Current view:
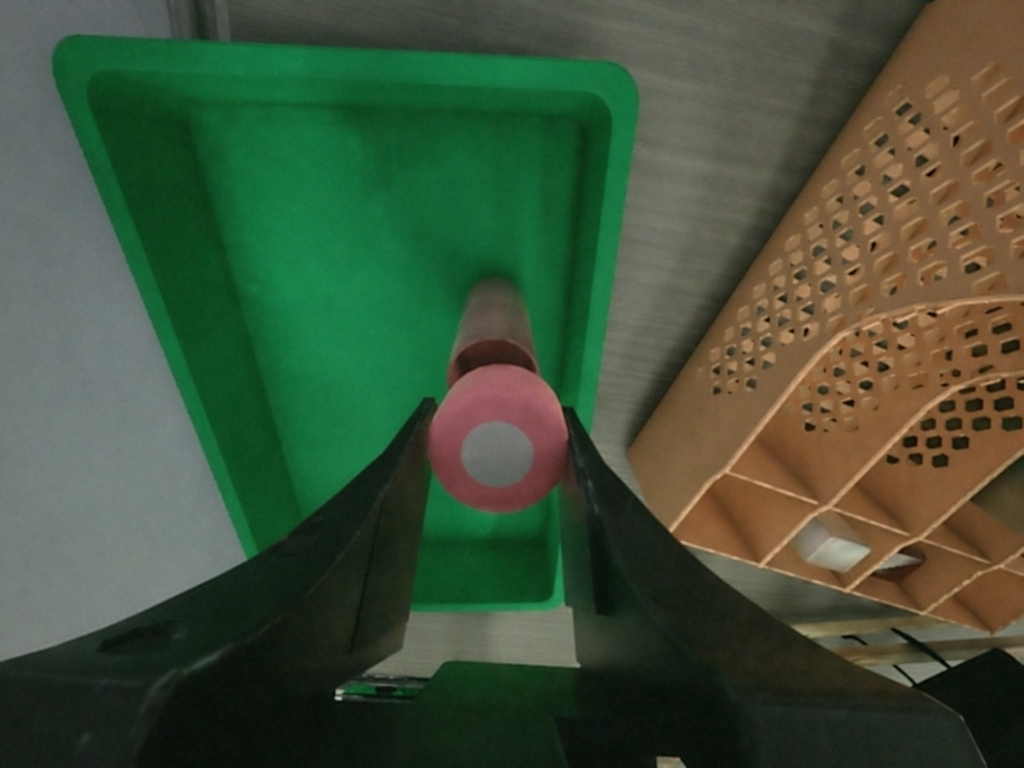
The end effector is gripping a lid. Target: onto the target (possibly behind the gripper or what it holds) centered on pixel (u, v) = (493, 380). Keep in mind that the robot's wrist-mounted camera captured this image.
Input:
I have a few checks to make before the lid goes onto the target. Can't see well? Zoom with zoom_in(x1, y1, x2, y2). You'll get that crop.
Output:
zoom_in(380, 270, 640, 530)
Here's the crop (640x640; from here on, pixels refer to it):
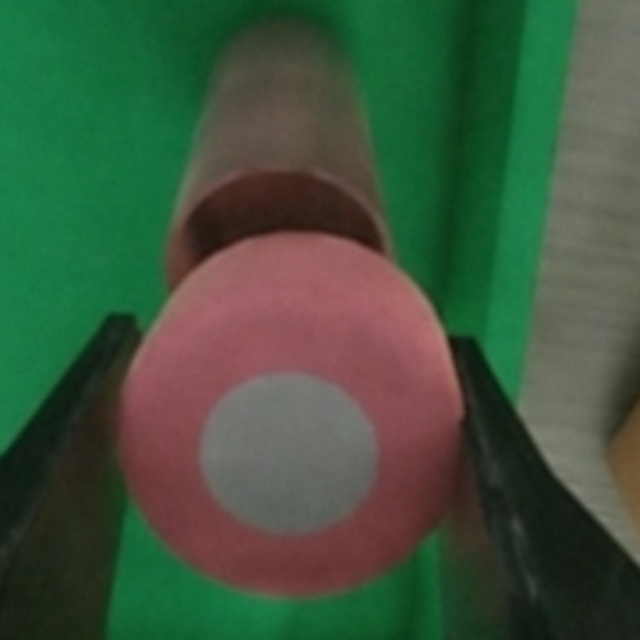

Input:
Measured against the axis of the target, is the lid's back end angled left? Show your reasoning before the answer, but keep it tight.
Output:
Leading end at [299, 378]
20 mm back along its center line: [291, 438]
If it were straight, that would be at [299, 464]
The difference has a component of 9.0 px left
At about 7.81 px/mm, that's 9.0 / 7.81 = 1.2 mm
Its back end leans asin(1.2 / 20) = 3° that way, so its leading end points right
So: Yes

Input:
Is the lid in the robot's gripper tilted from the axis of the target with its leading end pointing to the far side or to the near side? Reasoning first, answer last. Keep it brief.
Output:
Leading end at [299, 378]
20 mm back along its center line: [291, 438]
If it were straight, that would be at [299, 464]
The difference has a component of 24.3 px to the near side
At about 6.3 px/mm, that's 24.3 / 6.3 = 3.9 mm
Its back end leans asin(3.9 / 20) = 11° that way, so its leading end points to the far side
So: Far side
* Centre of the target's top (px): [280, 271]
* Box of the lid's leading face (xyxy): [149, 232, 449, 512]
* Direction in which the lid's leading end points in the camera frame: [0.02, -0.28, 0.96]
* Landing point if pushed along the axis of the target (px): [298, 271]
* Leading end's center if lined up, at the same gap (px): [277, 378]
